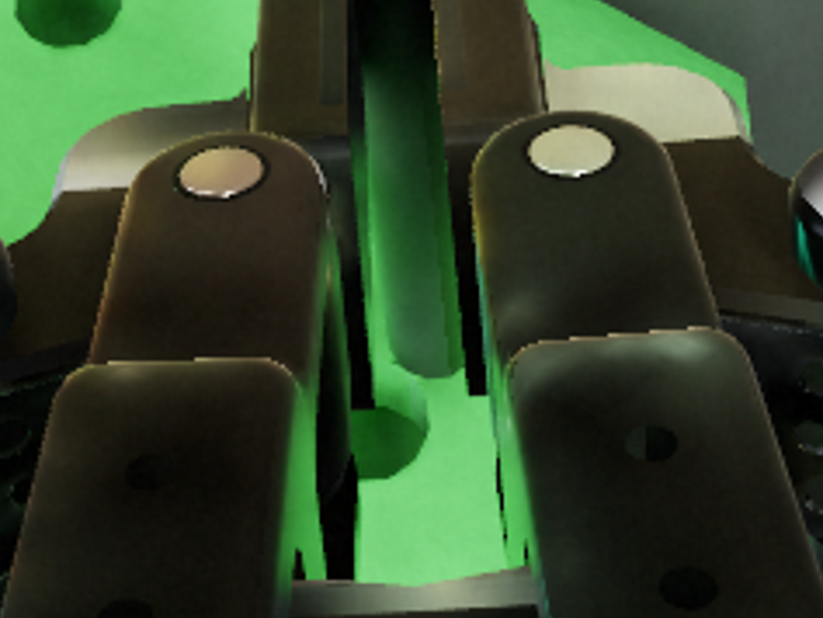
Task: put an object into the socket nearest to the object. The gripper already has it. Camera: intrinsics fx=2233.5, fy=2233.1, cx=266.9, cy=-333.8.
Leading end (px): (433, 341)
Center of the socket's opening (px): (365, 417)
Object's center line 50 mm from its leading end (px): (405, 116)
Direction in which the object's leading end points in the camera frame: [0.11, 0.62, 0.77]
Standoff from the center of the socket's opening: 5.6 mm
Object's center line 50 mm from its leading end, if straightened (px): (410, 108)
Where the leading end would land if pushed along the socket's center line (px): (435, 362)
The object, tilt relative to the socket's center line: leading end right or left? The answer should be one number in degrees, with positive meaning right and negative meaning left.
1
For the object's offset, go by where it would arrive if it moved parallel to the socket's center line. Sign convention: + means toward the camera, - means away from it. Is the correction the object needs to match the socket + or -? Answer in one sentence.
The correction is +.
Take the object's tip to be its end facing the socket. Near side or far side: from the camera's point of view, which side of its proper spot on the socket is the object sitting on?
Far side
